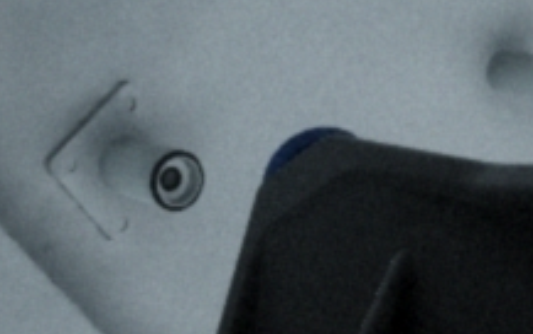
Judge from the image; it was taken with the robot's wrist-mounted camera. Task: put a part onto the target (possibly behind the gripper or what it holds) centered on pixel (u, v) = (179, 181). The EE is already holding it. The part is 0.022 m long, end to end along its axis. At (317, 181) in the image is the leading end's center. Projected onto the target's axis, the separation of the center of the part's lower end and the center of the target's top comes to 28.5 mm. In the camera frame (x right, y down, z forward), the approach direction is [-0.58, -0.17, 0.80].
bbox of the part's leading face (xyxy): [260, 125, 373, 235]
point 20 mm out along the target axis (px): (261, 208)
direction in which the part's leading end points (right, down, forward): [-0.30, -0.38, 0.87]
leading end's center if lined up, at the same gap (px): (302, 220)
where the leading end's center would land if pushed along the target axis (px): (193, 147)
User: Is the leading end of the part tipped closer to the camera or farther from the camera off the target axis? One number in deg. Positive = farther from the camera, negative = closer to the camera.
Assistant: 12
